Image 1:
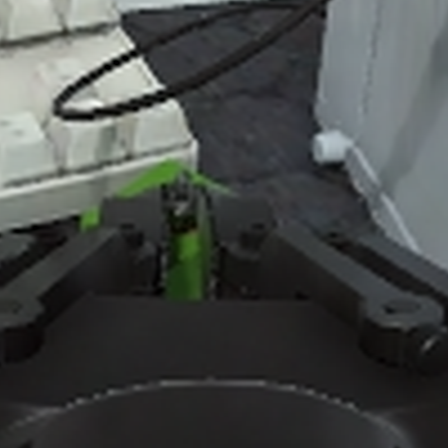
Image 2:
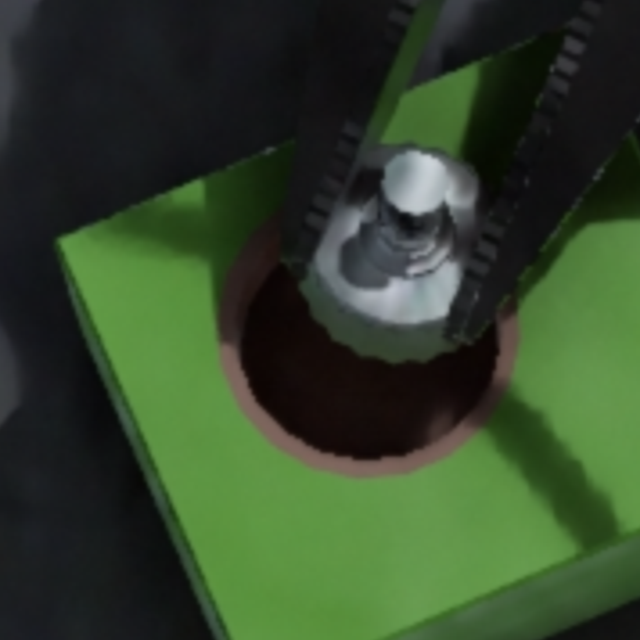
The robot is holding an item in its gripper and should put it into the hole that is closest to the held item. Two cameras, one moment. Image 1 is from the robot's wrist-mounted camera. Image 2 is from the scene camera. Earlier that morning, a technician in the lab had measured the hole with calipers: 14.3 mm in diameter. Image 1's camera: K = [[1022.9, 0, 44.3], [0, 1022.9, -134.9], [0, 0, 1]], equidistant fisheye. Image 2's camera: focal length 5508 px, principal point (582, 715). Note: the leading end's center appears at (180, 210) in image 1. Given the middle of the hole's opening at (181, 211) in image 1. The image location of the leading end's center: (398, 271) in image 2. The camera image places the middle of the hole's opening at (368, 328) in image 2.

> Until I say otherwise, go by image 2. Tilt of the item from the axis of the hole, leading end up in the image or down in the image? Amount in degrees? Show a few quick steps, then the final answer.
Leading end at (398, 271)
10 mm back along its center line: (411, 202)
If it were straight, that would be at (397, 234)
The difference has a component of 32.2 px up in the image
At about 18.92 px/mm, that's 32.2 / 18.92 = 1.7 mm
Its top leans asin(1.7 / 10) = 10° that way, so its leading end points down in the image
Answer: Down, 10°
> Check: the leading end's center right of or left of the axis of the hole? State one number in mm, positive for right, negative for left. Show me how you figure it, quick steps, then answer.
Leading end at (398, 271), hole at (368, 328)
Gap along the axis ≈ 3.2 mm
Pushed straight in, it lands at (398, 282)
Its miss has a component of 30.1 px right
Scale that way ≈ 18.44 px/mm
Offset = 30.1 / 18.44 = 1.6 mm
Answer: 1.6
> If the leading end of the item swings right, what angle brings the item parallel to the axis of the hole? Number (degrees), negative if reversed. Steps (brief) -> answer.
Leading end at (398, 271)
10 mm back along its center line: (411, 202)
If it were straight, that would be at (397, 234)
The difference has a component of 13.8 px right
At about 19.26 px/mm, that's 13.8 / 19.26 = 0.7 mm
Its top leans asin(0.7 / 10) = 4° that way, so its leading end points left
Answer: 4
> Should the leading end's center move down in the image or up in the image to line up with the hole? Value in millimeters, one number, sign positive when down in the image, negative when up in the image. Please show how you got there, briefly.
Leading end at (398, 271), hole at (368, 328)
Gap along the axis ≈ 3.2 mm
Pushed straight in, it lands at (398, 282)
Its miss has a component of 46.0 px up in the image
Scale that way ≈ 18.15 px/mm
Offset = 46.0 / 18.15 = 2.5 mm
Answer: 2.5
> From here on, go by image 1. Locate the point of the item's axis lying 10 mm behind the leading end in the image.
(182, 183)
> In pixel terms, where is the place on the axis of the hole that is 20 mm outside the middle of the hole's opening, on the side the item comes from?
(185, 146)
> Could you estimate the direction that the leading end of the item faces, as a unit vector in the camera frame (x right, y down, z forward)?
[0.04, 0.84, 0.55]
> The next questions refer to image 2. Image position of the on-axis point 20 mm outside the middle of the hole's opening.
(365, 255)
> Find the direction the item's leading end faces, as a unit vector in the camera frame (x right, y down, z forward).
[-0.10, 0.28, 0.95]
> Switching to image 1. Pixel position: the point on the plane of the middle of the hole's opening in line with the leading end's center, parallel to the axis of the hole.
(179, 220)
